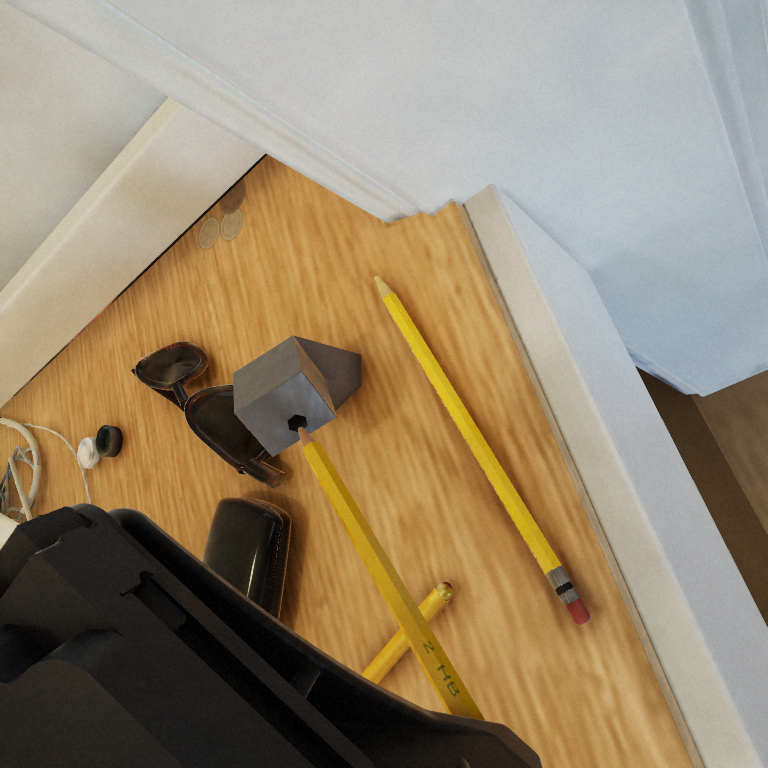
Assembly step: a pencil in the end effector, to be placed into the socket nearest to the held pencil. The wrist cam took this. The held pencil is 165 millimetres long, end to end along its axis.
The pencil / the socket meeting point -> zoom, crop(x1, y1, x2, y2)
crop(250, 400, 350, 500)
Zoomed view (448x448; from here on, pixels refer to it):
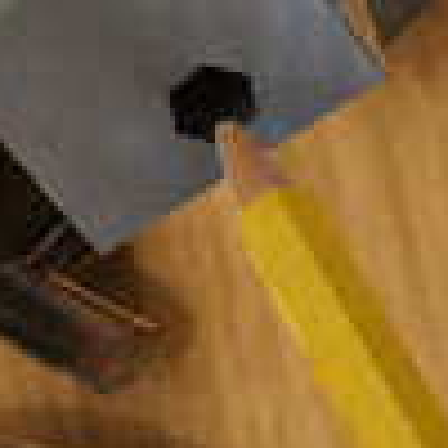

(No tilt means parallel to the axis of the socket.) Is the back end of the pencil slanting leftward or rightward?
It slants rightward.

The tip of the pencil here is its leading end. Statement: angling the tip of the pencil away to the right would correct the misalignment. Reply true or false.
true

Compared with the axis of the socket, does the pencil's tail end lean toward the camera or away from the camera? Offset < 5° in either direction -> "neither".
away

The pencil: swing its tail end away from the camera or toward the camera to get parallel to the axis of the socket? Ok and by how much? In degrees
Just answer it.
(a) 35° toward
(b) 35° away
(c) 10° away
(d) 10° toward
d
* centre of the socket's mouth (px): [212, 104]
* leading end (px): [218, 117]
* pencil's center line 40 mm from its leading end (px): [393, 421]
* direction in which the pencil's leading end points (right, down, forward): [-0.44, -0.54, 0.71]
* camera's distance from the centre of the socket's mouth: 24.4 cm
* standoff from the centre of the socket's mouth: 2 mm
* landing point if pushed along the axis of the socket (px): [216, 104]
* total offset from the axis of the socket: 0 mm
